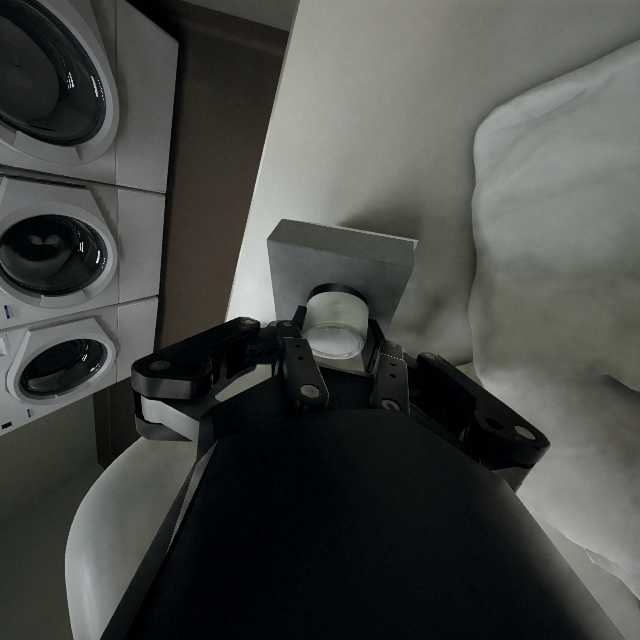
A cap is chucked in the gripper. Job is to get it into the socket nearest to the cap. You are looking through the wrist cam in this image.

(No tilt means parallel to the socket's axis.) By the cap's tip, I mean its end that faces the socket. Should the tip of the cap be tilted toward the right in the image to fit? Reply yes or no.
yes
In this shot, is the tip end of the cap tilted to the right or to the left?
It's tilted to the left.
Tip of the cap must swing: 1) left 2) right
2
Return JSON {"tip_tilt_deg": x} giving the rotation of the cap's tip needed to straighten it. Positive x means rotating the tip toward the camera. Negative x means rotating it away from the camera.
{"tip_tilt_deg": -4}
